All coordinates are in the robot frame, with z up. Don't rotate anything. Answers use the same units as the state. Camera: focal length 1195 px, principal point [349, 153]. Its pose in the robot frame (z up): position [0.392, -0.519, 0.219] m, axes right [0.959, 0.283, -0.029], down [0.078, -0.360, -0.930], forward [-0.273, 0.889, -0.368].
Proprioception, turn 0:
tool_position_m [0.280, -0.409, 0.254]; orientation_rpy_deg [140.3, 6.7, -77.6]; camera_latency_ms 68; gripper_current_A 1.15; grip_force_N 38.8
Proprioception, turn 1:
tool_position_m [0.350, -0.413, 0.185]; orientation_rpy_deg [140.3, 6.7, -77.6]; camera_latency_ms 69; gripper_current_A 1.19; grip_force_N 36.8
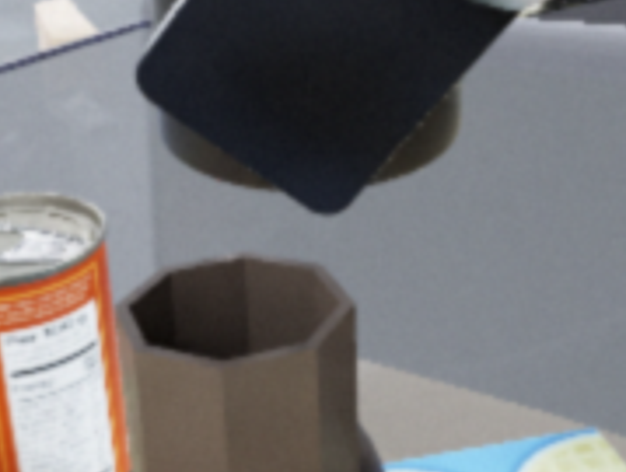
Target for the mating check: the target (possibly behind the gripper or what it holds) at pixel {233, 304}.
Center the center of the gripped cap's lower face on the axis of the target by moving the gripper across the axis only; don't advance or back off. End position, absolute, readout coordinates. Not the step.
[0.342, -0.418, 0.185]

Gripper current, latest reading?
1.19 A

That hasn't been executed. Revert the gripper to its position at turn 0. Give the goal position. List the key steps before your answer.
Now at [0.350, -0.413, 0.185]
Move by [-0.070, 0.004, 0.069]
x: 0.350 - 0.070 = 0.280
y: -0.413 + 0.004 = -0.409
z: 0.185 + 0.069 = 0.254
=> [0.280, -0.409, 0.254]

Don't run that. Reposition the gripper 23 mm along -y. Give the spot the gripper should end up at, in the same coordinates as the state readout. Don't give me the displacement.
[0.350, -0.436, 0.185]
